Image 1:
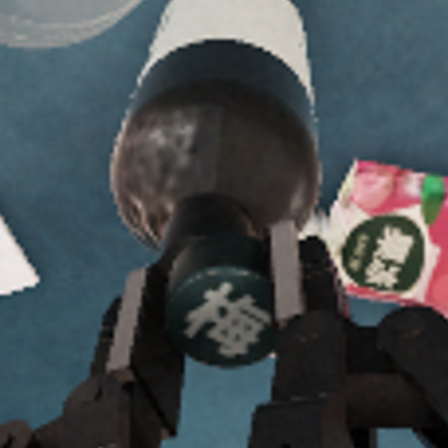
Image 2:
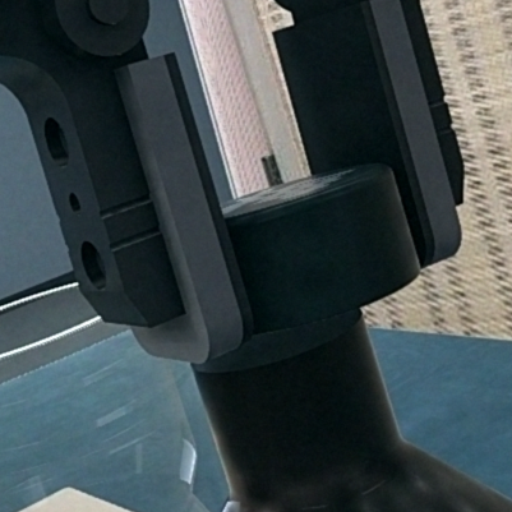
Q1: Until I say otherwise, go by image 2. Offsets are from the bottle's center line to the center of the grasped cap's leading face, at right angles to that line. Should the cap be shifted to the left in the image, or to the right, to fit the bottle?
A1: It should be shifted to the left.
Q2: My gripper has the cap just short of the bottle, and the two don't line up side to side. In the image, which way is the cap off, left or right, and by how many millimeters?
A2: Right, 6 mm
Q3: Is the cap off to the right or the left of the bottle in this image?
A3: The right
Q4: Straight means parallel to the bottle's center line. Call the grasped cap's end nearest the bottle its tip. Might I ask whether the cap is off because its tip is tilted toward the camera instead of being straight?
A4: Yes
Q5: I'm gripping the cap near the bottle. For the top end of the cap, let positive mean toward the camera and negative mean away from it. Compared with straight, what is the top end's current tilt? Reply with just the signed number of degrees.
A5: -2
